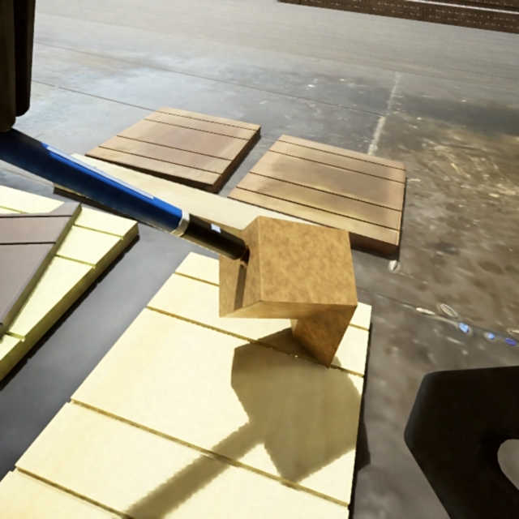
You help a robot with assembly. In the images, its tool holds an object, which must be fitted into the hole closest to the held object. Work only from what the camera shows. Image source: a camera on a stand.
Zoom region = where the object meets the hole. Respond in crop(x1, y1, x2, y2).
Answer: crop(160, 180, 280, 300)
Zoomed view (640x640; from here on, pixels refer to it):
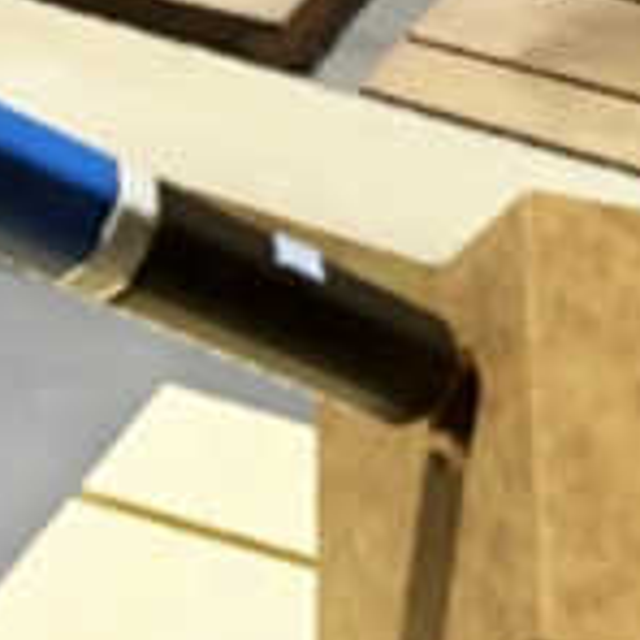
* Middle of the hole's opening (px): (453, 410)
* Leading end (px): (439, 381)
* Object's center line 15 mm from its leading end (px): (244, 292)
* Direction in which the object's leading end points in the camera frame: [0.77, 0.35, 0.54]
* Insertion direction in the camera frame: [0.90, 0.10, 0.43]
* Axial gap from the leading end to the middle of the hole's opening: 1 mm
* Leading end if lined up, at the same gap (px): (438, 408)
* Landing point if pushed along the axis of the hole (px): (453, 383)

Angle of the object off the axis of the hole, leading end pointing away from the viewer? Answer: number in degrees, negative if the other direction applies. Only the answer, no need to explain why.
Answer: 8

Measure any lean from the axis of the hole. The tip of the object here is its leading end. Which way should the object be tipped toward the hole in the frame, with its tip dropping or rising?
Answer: rising

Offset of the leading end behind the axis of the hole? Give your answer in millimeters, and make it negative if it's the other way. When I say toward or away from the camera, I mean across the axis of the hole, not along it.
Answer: 0
